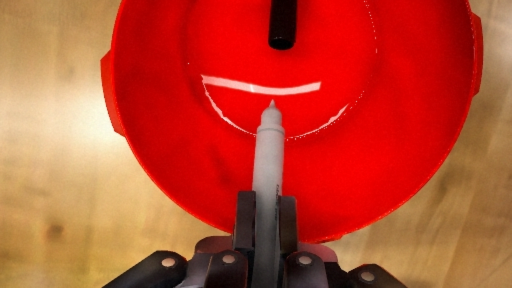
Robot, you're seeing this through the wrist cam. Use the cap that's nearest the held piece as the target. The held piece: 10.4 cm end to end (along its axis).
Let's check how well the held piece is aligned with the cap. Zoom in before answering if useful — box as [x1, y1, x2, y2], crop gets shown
[150, 0, 370, 220]
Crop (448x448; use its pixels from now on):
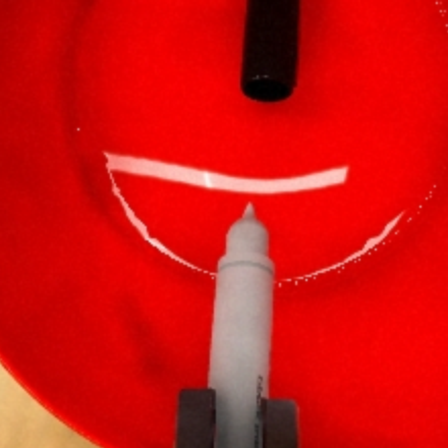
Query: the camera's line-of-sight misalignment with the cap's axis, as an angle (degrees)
62 degrees
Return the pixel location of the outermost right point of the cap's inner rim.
[290, 91]
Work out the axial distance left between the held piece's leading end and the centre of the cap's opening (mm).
28.0 mm
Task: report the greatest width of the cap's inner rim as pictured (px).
46 px
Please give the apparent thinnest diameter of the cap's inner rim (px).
22 px
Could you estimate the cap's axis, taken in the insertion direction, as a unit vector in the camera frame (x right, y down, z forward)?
[0.07, -0.95, 0.30]
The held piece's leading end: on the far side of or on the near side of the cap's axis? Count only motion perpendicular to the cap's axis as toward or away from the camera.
Near side
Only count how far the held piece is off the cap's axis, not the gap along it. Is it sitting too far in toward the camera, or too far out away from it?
Too far in toward the camera
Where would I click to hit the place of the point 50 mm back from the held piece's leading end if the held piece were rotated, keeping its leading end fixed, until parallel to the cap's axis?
[234, 439]
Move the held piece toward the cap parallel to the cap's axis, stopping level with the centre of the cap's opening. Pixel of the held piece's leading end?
[258, 84]
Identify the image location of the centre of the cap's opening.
[266, 90]
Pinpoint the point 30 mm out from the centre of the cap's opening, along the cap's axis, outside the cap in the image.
[258, 217]
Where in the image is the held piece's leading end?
[250, 203]
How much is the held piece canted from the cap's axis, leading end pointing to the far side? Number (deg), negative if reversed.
11
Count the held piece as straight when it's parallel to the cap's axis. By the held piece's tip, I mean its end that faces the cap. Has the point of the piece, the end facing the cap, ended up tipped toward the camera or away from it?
Away from it
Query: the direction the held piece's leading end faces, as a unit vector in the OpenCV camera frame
[0.07, -0.88, 0.47]
